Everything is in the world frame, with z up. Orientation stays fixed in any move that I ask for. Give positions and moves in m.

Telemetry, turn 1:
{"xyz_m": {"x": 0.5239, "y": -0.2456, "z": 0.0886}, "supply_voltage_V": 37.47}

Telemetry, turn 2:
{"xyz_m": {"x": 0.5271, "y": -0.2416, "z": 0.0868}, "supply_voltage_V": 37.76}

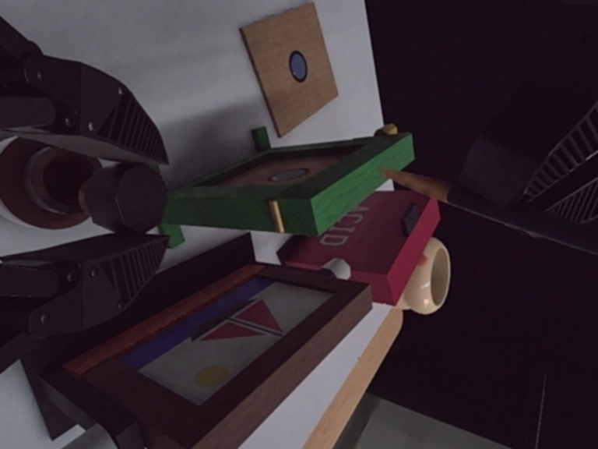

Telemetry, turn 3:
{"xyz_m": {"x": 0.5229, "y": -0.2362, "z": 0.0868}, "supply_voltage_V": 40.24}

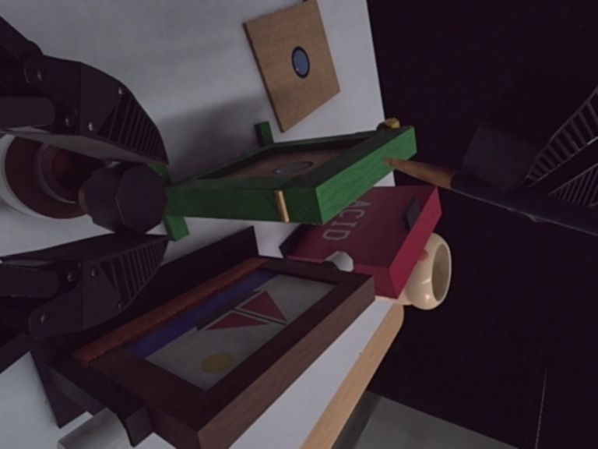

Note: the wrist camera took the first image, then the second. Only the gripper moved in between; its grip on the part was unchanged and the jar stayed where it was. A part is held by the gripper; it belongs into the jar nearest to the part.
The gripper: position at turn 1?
{"x": 0.5239, "y": -0.2456, "z": 0.0886}
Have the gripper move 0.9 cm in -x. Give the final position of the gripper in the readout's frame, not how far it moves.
{"x": 0.5139, "y": -0.2362, "z": 0.0868}
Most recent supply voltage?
40.24 V
